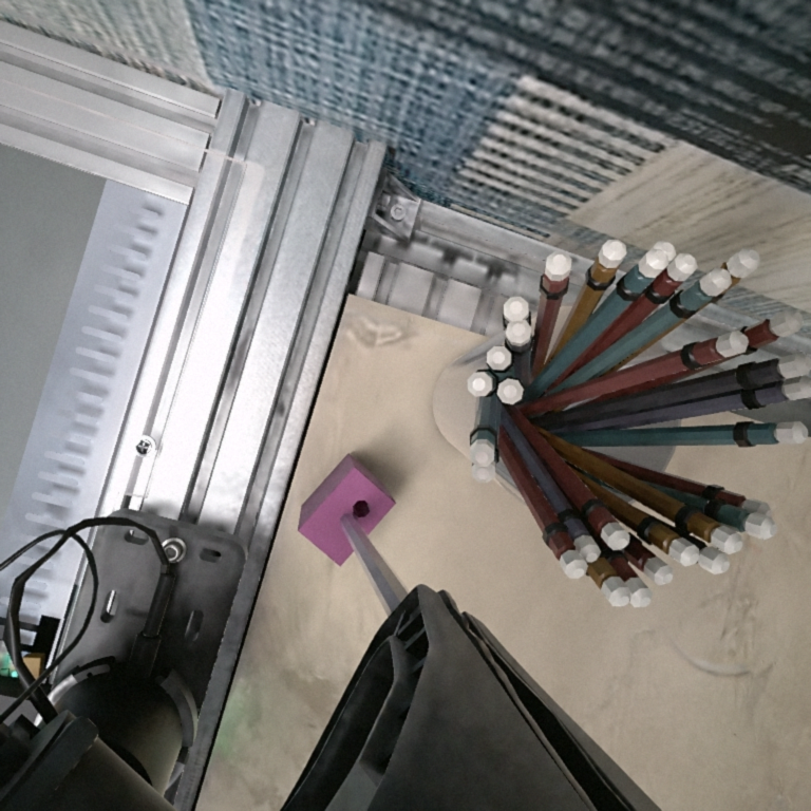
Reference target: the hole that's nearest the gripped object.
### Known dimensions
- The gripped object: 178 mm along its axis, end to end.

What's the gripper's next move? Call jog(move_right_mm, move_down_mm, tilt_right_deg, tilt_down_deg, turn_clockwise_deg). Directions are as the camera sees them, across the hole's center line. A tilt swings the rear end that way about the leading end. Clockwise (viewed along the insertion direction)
jog(6.6, -4.6, -2, 5, 0)

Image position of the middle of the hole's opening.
(361, 508)

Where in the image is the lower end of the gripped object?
(347, 520)

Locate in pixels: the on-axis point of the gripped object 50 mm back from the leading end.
(359, 539)

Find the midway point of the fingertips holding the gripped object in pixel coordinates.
(430, 633)

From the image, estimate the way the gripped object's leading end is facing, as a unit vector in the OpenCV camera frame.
[-0.19, 0.05, 0.98]

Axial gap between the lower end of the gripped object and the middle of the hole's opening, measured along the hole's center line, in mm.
Unclear from nearly end-on: probably 0 to 26 mm. A side view would settle it.

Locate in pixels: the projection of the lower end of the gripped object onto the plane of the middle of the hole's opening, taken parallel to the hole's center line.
(347, 519)
